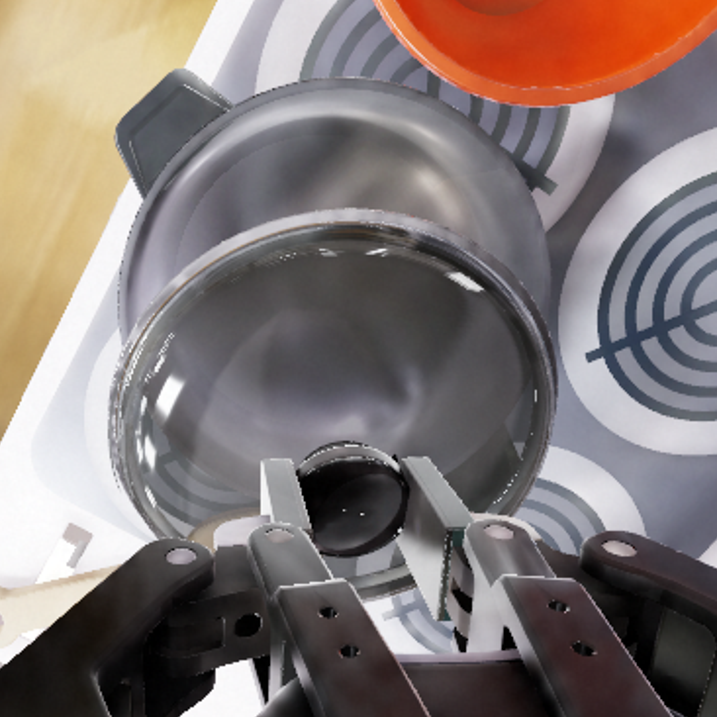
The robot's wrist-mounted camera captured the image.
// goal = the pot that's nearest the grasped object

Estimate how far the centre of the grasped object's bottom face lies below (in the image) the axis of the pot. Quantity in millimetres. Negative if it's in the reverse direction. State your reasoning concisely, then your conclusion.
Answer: Leading end at (329,430), pot at (324,313)
Gap along the axis ≈ 15.7 mm
Pushed straight on, it lands at (324,413)
Its miss has a component of 100.3 px toward the bottom of the picture
Scale that way ≈ 3.37 px/mm
Offset = 100.3 / 3.37 = 29.8 mm
So: 29.8
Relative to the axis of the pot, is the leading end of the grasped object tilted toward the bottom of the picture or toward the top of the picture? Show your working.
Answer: Leading end at (329,430)
30 mm back along its center line: (345,496)
If it were straight, that would be at (340,472)
The difference has a component of 25.7 px toward the bottom of the picture
At about 3.87 px/mm, that's 25.7 / 3.87 = 6.6 mm
Its rear end leans asin(6.6 / 30) = 13° that way, so its leading end points toward the top of the picture
So: Up
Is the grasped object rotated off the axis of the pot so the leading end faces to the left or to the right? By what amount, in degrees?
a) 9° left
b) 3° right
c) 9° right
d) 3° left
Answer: d
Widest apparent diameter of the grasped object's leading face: 449 px
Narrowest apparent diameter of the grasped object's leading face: 376 px
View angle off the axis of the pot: 11°
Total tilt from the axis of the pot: 13°
